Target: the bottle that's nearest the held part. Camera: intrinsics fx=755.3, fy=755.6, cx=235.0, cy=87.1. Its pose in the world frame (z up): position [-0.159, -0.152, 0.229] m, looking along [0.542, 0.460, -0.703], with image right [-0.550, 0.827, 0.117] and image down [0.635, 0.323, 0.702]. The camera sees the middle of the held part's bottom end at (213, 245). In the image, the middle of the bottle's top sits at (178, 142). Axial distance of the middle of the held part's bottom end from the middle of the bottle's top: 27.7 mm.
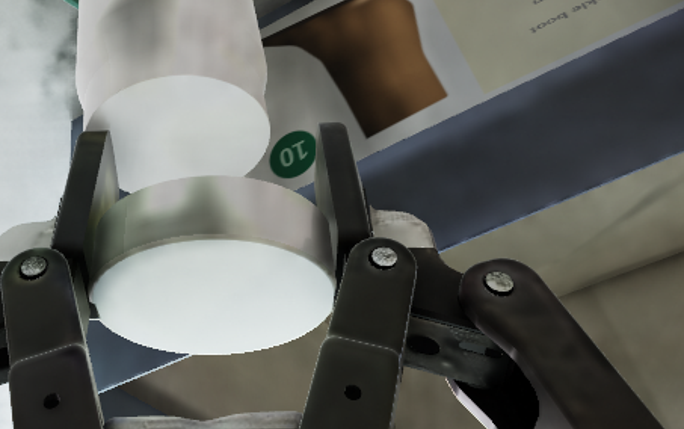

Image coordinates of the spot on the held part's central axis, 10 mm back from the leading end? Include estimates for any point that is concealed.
(213, 288)
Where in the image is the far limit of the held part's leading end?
(218, 301)
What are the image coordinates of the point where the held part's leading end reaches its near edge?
(207, 174)
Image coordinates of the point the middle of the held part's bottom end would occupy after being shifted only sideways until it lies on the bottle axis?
(186, 242)
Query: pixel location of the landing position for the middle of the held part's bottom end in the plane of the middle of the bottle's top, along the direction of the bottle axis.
(202, 145)
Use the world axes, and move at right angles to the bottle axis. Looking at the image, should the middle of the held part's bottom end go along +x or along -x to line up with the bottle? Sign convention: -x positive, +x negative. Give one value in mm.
-1.5
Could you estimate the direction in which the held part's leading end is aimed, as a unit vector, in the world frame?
[-0.08, 0.06, -0.99]
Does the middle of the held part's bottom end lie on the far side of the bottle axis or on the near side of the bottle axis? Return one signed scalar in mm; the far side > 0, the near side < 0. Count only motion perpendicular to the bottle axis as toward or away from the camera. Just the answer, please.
2.0
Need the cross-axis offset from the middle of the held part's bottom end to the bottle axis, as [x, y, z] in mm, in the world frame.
[1.5, -5.6, 0.0]
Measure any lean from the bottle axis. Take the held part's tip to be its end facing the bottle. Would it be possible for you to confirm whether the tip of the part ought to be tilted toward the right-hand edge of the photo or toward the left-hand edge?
It ought to be tilted toward the left-hand edge.
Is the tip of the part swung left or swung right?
It's swung right.
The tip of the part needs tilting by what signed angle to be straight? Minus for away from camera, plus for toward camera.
-2°
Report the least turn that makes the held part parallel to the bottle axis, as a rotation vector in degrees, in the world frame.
[-3, -5, 0]
